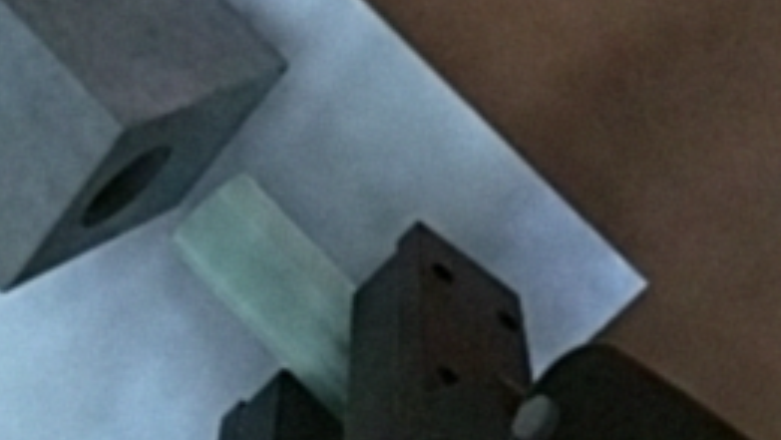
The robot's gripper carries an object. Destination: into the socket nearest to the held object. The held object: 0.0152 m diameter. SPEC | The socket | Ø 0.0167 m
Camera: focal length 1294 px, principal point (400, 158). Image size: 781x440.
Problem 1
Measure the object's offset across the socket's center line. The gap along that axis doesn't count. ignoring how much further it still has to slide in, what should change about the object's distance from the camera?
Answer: make it closer

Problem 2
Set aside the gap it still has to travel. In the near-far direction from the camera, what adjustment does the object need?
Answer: Move it nearer the camera.

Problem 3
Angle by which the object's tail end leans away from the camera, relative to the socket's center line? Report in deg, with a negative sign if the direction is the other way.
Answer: 2
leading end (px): (208, 209)
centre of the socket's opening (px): (126, 186)
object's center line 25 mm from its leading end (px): (324, 330)
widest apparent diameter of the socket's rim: 120 px
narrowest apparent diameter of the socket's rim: 30 px
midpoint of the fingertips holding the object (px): (366, 366)
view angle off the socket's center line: 75°
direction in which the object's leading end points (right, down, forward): [-0.70, -0.71, 0.09]
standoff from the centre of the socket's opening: 8.5 mm
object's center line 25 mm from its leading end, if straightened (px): (323, 330)
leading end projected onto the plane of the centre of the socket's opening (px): (169, 168)
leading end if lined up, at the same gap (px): (166, 229)
